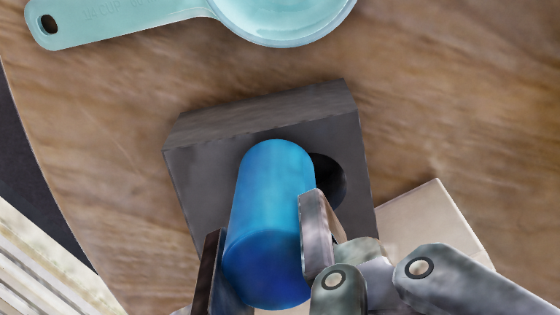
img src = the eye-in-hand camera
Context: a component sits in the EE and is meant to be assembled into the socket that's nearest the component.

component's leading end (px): (276, 172)
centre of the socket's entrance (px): (309, 186)
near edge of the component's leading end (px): (273, 138)
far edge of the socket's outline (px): (311, 218)
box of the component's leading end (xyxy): [239, 138, 314, 204]
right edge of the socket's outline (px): (347, 184)
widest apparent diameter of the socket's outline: 75 px
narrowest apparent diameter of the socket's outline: 66 px
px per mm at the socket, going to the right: 2.5
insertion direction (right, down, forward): [-0.01, -0.42, 0.91]
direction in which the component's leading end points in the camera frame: [0.01, -0.44, 0.90]
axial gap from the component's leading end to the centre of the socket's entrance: 2.1 mm
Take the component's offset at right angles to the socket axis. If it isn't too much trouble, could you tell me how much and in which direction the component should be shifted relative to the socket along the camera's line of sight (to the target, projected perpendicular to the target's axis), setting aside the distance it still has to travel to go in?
8.4 mm away from the camera
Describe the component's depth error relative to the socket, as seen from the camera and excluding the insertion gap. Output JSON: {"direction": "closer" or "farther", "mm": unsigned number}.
{"direction": "closer", "mm": 8.4}
